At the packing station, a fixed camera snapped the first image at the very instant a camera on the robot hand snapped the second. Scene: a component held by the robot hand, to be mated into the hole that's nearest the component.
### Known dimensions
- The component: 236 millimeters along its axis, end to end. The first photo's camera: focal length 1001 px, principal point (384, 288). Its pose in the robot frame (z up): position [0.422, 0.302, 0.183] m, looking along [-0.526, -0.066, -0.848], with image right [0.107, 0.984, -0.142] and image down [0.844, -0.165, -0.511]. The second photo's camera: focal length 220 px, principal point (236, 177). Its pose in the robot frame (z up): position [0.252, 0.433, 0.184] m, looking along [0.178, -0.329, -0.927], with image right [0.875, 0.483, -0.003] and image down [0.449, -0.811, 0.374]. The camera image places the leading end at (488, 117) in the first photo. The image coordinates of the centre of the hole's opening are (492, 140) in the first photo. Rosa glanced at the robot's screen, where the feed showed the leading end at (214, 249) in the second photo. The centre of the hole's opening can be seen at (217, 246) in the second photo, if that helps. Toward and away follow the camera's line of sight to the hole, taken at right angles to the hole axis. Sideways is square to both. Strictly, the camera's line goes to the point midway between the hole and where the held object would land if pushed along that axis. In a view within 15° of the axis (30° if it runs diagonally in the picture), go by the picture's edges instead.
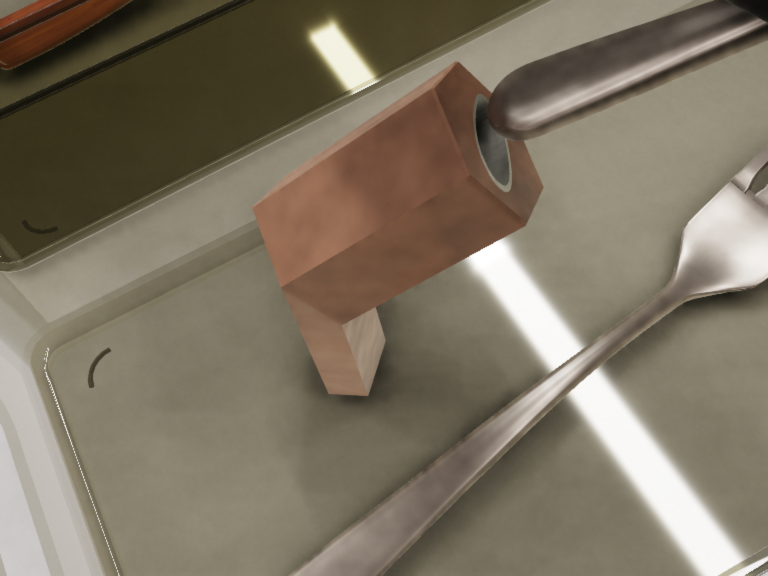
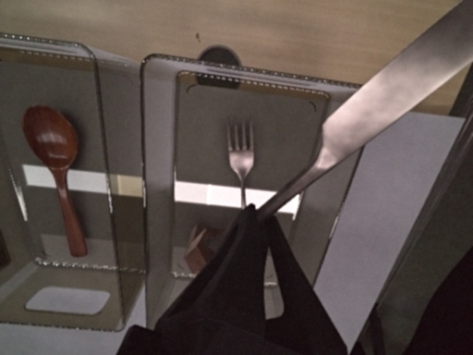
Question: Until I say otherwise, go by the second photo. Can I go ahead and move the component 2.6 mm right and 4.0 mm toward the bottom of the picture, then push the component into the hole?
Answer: No. That move goes the wrong way. Tilt the component's tail end 7 deg left and 9 deg toward the bottom of the picture, pivoting on its leading end. Shift the component 2.6 mm right and 4.0 mm toward the top of the picture. Then slide it straight in.
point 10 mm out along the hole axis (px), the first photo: (534, 114)
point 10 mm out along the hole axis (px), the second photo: (221, 243)
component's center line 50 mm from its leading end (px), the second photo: (246, 223)
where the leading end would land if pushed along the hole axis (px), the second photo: (213, 250)
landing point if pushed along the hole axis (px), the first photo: (476, 124)
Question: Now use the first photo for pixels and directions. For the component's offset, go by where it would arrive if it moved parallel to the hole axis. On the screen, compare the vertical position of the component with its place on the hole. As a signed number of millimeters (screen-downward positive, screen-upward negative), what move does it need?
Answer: +4.1 mm
